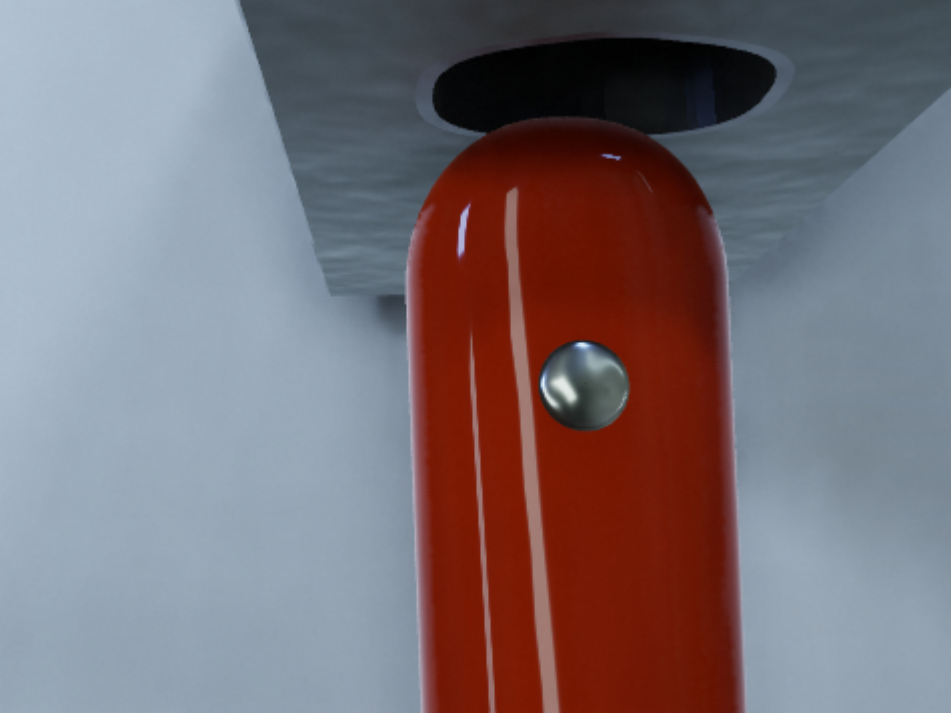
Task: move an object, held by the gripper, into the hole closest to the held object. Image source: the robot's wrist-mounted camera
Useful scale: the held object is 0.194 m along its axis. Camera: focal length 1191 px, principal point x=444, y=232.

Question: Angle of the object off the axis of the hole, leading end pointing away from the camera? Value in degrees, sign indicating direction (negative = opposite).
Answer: -0.8

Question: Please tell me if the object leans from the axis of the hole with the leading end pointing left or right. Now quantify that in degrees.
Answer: Right, 0.6 deg

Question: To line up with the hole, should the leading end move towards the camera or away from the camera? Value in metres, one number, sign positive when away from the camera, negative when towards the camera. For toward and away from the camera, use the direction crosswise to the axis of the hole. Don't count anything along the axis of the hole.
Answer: -0.0019

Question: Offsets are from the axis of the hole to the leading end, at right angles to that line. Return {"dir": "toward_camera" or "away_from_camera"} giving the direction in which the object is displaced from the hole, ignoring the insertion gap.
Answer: {"dir": "away_from_camera"}

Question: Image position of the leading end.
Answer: x=558, y=125

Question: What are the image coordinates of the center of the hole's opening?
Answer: x=601, y=93

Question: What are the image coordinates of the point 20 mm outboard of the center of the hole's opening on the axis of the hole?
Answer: x=621, y=440

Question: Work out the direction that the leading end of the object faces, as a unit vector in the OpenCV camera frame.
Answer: [-0.01, -0.97, 0.25]

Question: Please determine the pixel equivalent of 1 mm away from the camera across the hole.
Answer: 6.4

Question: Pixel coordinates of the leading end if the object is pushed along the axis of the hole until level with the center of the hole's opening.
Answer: x=557, y=108
